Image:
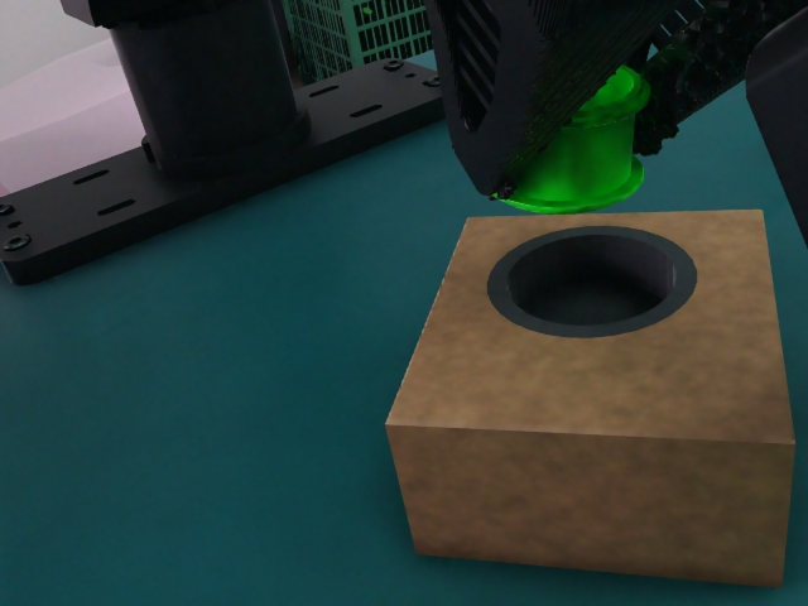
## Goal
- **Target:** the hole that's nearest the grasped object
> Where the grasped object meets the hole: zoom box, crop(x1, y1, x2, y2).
crop(388, 110, 808, 530)
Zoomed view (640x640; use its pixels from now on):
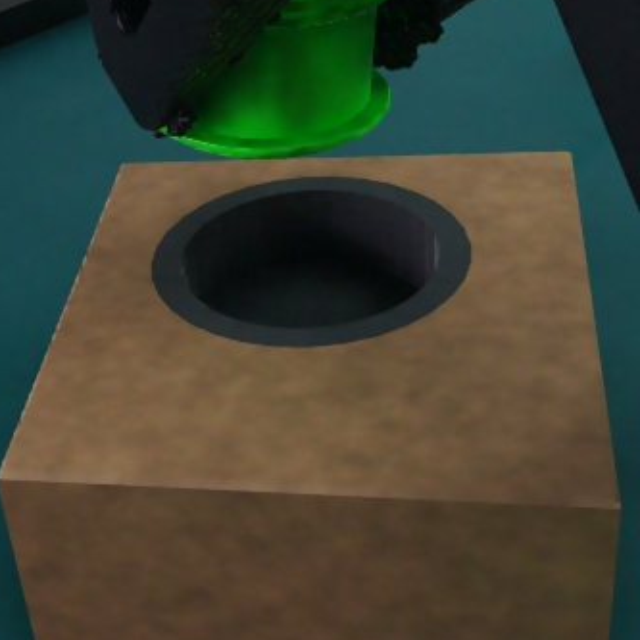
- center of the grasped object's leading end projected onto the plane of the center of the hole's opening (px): [272, 226]
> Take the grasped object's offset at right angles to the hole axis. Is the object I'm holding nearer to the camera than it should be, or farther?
It's farther than it should be.
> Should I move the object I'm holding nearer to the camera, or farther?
I should move it nearer.
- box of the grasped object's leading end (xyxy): [141, 55, 387, 166]
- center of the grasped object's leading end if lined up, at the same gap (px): [298, 130]
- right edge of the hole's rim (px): [438, 243]
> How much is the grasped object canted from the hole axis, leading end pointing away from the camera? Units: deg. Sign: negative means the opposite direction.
0.5
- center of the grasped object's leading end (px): [262, 106]
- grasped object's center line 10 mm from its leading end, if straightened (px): [257, 40]
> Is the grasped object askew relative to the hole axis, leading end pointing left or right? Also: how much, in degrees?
5.8 degrees left
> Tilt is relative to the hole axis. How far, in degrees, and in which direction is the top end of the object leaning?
5.8° to the right
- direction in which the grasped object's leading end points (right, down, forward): [0.07, 0.82, 0.56]
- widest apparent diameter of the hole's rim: 258 px
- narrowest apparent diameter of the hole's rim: 137 px
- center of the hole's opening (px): [307, 254]
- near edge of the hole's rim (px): [313, 327]
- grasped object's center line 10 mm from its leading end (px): [264, 40]
